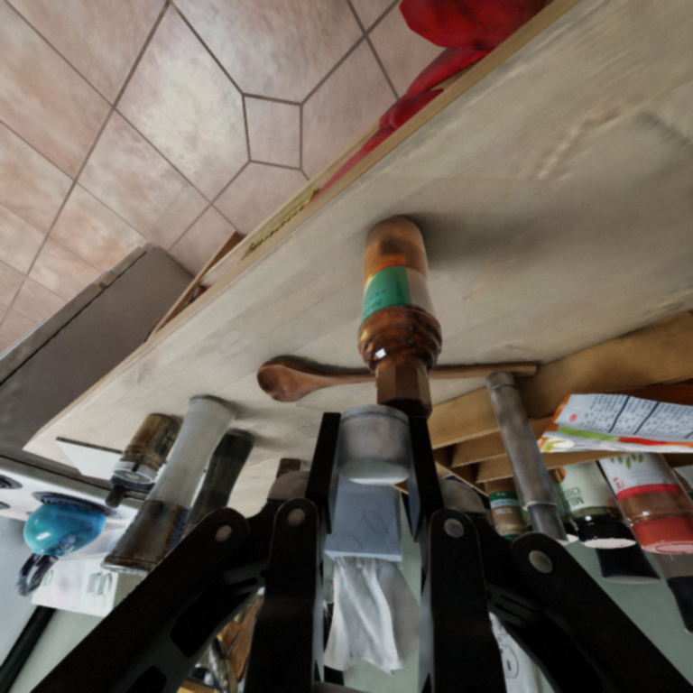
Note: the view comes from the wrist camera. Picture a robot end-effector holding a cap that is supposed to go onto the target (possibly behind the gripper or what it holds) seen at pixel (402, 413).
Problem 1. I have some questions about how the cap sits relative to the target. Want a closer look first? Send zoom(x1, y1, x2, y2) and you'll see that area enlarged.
zoom(250, 320, 470, 540)
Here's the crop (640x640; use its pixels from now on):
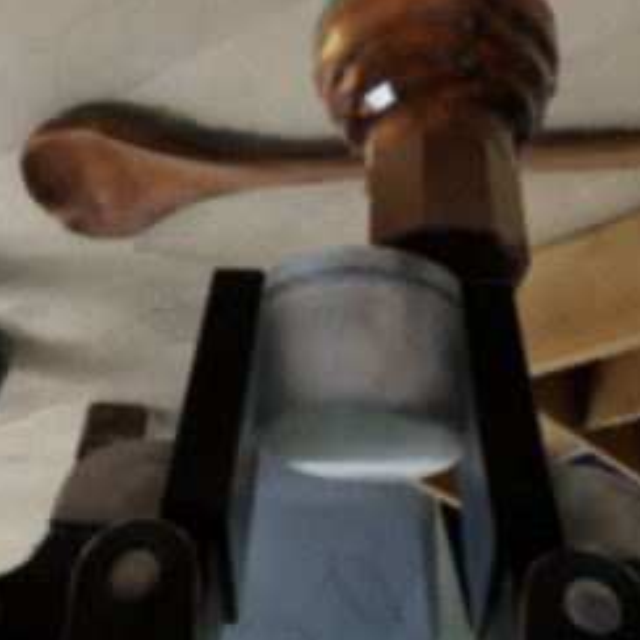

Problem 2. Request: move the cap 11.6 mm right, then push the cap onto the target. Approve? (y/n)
Yes. It's already straight, so go ahead.
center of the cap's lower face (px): (361, 300)
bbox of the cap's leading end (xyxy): [257, 243, 468, 348]
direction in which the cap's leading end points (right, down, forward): [0.08, -0.73, 0.68]
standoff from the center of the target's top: 5.0 mm
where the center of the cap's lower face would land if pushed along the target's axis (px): (362, 269)
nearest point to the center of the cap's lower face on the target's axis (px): (445, 303)
